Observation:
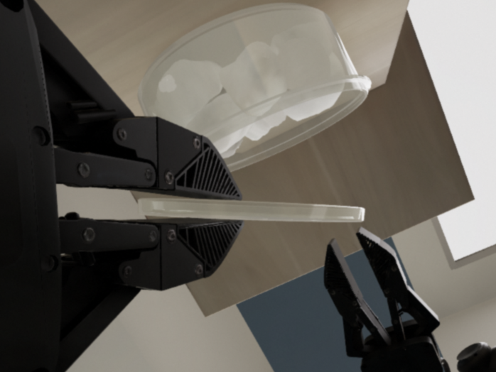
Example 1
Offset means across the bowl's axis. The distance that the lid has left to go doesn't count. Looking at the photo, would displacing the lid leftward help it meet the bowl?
No
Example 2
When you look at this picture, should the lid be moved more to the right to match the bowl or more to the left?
right
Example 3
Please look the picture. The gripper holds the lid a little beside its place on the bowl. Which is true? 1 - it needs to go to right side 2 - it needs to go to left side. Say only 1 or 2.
1
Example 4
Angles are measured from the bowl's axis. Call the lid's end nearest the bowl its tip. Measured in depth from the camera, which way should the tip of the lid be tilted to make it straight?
Toward the camera
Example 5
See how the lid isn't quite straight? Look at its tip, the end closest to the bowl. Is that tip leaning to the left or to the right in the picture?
Right
